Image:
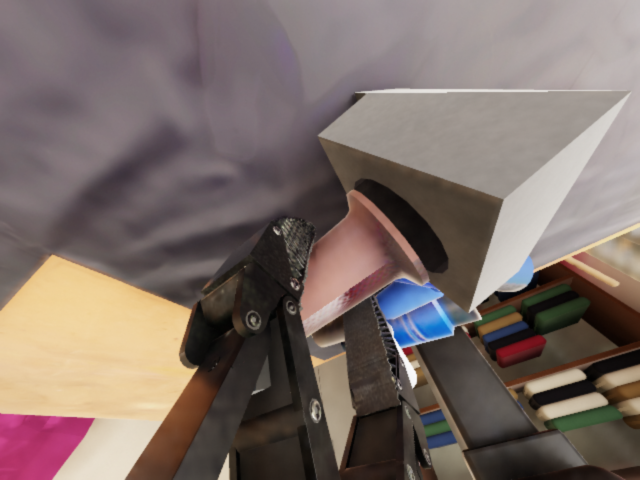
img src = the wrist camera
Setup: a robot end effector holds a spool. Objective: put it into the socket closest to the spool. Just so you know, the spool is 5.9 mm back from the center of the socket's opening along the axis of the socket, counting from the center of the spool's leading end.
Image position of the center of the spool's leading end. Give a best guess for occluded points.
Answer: (385, 235)

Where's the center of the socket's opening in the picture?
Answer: (393, 227)

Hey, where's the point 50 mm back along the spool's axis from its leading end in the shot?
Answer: (328, 277)

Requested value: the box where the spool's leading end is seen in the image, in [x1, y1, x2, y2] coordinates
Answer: [351, 190, 429, 281]

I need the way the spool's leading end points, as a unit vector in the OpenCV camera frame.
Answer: [0.78, -0.61, -0.12]

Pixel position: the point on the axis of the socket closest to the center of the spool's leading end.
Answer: (386, 232)

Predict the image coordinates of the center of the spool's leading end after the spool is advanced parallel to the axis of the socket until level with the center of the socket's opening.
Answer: (392, 229)

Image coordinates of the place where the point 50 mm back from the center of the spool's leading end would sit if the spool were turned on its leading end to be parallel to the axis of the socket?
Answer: (330, 281)

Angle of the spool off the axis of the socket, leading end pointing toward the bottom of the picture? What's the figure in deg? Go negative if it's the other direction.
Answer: 4

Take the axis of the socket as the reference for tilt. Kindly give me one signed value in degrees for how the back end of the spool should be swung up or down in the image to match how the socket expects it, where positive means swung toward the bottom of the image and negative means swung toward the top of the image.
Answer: +4°

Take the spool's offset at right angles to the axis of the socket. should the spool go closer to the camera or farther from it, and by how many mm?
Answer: closer to the camera, 6 mm

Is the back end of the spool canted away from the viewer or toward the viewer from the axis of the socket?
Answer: Away

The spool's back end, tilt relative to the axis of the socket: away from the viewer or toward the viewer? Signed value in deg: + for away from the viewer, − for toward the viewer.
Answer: 6
